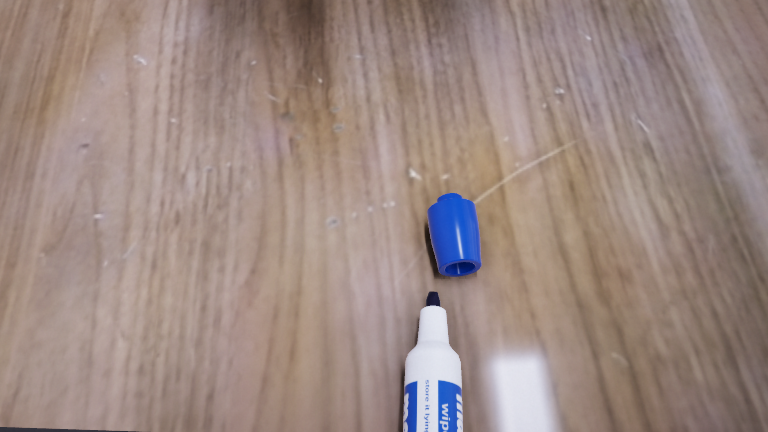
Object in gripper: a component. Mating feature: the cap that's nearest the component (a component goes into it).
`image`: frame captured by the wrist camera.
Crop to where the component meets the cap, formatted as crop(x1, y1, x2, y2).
crop(330, 220, 490, 380)
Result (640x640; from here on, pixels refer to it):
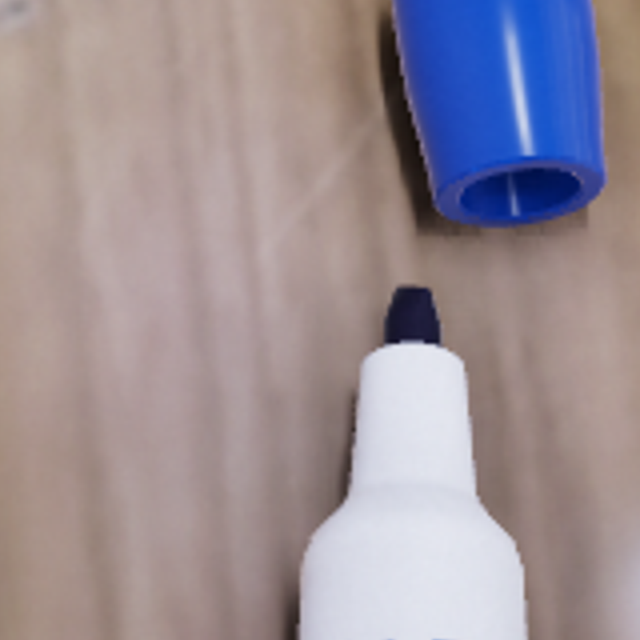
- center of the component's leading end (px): [406, 279]
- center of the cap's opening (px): [520, 194]
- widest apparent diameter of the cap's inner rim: 121 px
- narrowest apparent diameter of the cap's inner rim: 46 px
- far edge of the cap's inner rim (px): [522, 217]
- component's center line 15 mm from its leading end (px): [406, 436]
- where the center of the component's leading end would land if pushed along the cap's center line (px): [399, 224]
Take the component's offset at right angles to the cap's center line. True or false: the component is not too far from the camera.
False
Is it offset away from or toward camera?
Away
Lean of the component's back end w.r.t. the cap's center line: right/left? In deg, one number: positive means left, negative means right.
6.3
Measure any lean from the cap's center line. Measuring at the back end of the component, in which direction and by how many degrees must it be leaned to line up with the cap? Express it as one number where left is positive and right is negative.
-6.3°
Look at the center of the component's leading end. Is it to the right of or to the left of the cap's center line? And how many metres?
0.011 m left
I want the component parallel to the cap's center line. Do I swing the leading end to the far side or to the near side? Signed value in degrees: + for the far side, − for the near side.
-8.8
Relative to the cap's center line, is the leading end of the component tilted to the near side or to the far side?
far side
